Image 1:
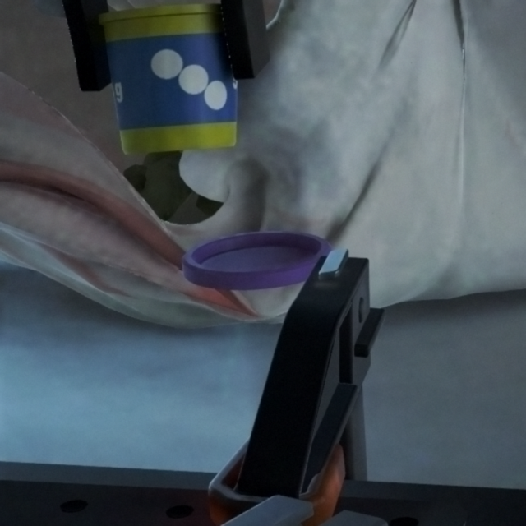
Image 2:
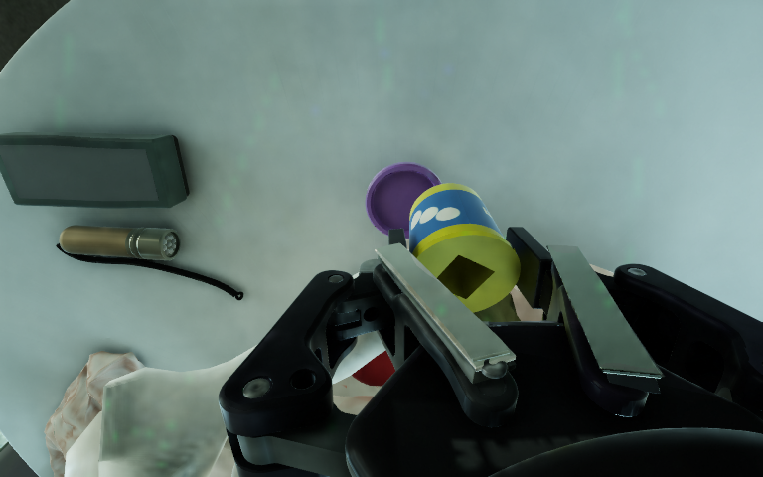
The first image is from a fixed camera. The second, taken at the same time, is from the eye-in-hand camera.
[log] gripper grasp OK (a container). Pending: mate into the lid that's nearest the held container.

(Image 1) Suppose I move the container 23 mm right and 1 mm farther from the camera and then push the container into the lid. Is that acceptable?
No. Tilt the container's back end 13 degrees closer to the camera, pivoting on its leading end. Then make that move, and guide it straight in.
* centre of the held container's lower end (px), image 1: [179, 150]
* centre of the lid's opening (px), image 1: [256, 250]
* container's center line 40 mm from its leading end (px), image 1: [170, 31]
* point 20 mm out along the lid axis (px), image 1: [252, 194]
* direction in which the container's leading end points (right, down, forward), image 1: [0.07, 1.00, 0.06]
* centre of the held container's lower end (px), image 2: [445, 213]
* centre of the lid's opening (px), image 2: [405, 203]
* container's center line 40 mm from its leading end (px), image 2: [459, 264]
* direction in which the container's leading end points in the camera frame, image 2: [-0.01, -0.62, 0.78]
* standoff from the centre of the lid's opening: 38 mm
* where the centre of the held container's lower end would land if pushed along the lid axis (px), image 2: [439, 190]
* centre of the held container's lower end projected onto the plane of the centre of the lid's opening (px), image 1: [189, 257]
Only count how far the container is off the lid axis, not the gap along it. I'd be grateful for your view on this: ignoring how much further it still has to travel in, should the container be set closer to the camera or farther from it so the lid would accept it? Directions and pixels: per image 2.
farther
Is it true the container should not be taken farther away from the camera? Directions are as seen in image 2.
No
